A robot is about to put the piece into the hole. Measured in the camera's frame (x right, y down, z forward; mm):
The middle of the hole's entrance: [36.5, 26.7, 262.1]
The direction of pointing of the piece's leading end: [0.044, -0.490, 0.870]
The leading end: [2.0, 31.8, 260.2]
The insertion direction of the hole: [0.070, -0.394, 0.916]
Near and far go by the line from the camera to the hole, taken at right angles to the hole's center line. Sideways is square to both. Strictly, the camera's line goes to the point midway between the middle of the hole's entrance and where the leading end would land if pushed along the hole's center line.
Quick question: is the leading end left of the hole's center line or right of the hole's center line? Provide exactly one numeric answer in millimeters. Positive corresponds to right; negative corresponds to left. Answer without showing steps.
-34.3
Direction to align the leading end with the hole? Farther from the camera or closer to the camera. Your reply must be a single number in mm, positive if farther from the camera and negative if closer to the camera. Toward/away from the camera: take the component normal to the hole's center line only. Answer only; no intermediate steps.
-3.1
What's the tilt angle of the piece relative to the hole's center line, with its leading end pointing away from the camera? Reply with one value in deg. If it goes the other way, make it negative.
-6
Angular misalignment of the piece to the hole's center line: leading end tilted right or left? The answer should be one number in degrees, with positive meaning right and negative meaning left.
-1
